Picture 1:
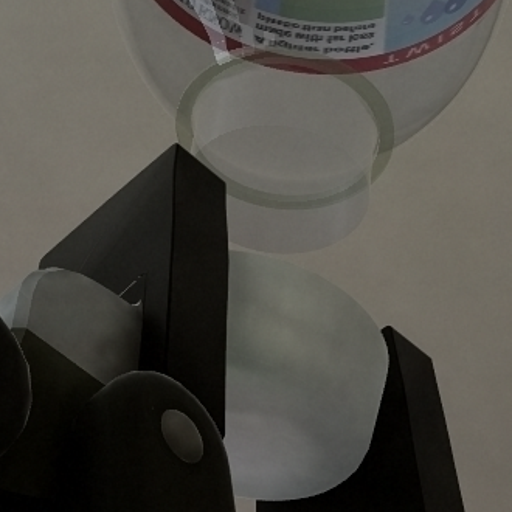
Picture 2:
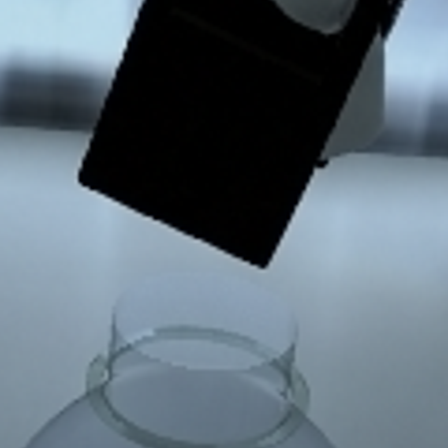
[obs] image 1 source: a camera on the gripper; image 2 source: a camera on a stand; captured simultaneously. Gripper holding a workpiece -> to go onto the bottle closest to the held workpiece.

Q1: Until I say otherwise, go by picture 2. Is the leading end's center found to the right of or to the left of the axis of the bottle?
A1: right
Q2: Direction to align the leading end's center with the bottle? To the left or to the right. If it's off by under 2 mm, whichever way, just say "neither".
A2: left
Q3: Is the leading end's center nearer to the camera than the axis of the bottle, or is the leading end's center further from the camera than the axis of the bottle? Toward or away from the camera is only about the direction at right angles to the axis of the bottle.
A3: further
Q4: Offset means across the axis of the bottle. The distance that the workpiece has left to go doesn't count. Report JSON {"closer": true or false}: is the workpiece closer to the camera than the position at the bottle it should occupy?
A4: {"closer": false}
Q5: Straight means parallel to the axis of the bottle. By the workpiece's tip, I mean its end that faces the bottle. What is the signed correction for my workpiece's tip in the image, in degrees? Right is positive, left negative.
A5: -6°
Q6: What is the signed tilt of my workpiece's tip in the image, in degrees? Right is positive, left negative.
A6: 6°
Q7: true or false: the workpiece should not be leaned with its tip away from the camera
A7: false
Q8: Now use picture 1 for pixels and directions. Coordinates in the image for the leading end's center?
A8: [255, 336]
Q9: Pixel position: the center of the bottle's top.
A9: [277, 192]
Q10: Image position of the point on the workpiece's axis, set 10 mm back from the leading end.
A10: [231, 417]
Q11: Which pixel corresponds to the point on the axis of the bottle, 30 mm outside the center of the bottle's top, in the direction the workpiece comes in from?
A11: [250, 401]
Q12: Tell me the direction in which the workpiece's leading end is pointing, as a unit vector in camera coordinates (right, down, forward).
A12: [0.19, -0.68, 0.71]
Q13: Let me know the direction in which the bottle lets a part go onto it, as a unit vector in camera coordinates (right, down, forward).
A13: [0.06, -0.67, 0.74]
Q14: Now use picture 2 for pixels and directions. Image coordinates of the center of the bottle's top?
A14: [205, 318]
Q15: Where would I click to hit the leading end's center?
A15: [258, 125]
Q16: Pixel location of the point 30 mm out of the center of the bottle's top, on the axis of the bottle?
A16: [230, 86]
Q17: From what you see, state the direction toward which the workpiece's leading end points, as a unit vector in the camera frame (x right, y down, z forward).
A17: [-0.02, 0.98, 0.22]
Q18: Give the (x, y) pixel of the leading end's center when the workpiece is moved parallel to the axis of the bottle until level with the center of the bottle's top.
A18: [235, 311]
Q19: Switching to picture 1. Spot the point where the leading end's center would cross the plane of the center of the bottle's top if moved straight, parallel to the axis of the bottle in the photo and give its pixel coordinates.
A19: [277, 168]
